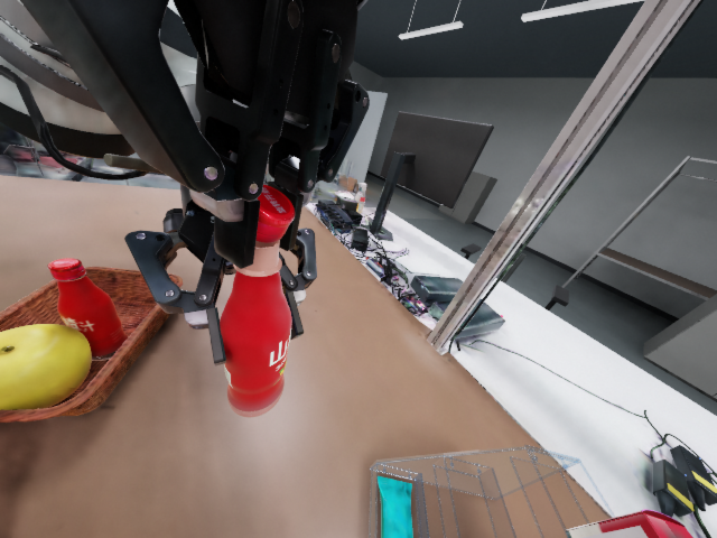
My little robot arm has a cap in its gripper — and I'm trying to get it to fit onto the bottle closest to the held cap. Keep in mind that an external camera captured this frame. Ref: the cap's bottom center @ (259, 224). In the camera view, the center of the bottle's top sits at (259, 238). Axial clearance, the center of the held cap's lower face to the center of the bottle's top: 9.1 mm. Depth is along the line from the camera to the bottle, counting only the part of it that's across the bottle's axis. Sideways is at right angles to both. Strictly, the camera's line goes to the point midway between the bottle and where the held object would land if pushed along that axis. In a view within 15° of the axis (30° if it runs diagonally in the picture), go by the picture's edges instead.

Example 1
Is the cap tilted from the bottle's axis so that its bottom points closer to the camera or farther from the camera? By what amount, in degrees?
20° farther
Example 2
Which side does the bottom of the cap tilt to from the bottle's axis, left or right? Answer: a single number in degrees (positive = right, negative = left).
-18
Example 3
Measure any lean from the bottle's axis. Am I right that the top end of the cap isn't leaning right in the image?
No
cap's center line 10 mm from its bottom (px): (266, 212)
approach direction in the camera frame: [-0.26, 0.82, 0.51]
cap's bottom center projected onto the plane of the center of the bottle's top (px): (259, 238)
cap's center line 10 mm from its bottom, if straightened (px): (260, 207)
